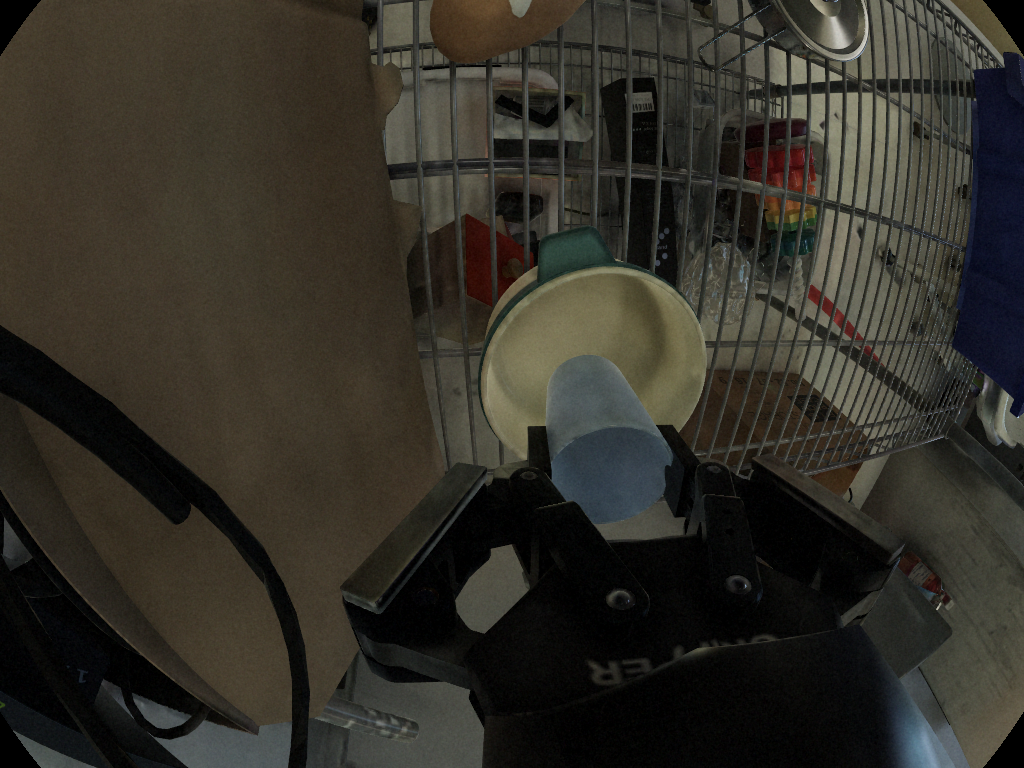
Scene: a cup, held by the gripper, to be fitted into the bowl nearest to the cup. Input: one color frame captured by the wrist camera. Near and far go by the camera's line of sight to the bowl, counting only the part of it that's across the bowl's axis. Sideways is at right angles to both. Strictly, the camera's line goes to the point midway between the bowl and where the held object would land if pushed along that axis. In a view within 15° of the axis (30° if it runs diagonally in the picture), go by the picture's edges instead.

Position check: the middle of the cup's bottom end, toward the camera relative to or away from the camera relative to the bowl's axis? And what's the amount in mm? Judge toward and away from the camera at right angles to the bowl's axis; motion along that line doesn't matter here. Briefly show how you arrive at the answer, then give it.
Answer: Leading end at x=585, y=388, bowl at x=601, y=386
Gap along the axis ≈ 8.8 mm
Pushed straight in, it lands at x=581, y=380
Its miss has a component of 15.2 px toward the camera
Scale that way ≈ 1.62 px/mm
Offset = 15.2 / 1.62 = 9.4 mm
Answer: Toward, 9.4 mm
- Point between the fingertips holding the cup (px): x=598, y=445
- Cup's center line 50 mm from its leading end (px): x=602, y=452
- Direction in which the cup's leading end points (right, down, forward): [0.01, -0.49, 0.87]
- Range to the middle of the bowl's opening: 22.0 cm
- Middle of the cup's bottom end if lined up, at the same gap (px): x=606, y=395
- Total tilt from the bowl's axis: 6 degrees
